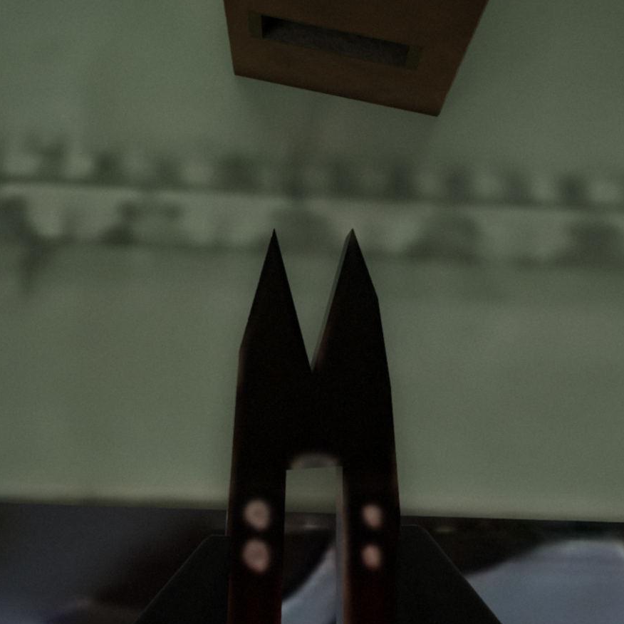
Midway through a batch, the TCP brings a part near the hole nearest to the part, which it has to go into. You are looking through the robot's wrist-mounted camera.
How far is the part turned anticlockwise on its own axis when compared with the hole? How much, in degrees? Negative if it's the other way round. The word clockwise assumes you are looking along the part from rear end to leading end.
-6

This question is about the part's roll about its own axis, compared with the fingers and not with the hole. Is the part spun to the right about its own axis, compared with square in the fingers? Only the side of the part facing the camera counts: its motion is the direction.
yes

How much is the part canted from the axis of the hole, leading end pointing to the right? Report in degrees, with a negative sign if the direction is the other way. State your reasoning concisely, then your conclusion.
Leading end at (312, 231)
50 mm back along its center line: (309, 601)
If it were straight, that would be at (233, 595)
The difference has a component of 75.4 px to the right
At about 7.67 px/mm, that's 75.4 / 7.67 = 9.8 mm
Its rear end leans asin(9.8 / 50) = 11° that way, so its leading end points to the left
Answer: -11

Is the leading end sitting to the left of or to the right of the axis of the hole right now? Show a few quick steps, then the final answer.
Leading end at (312, 231), hole at (334, 41)
Gap along the axis ≈ 30.0 mm
Pushed straight in, it lands at (352, 45)
Its miss has a component of 18.3 px to the right
Scale that way ≈ 6.58 px/mm
Offset = 18.3 / 6.58 = 2.8 mm
Answer: right

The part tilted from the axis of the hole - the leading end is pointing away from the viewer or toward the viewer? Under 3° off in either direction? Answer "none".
none

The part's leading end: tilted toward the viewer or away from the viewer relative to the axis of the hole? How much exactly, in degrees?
1° toward

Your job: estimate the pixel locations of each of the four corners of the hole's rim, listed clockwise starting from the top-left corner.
(260, 14), (410, 45), (403, 66), (262, 37)

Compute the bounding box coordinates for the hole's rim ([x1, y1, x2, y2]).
[260, 14, 410, 66]

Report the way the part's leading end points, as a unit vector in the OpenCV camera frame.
[0.00, -0.98, 0.20]

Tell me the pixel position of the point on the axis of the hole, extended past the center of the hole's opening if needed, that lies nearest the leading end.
(293, 227)
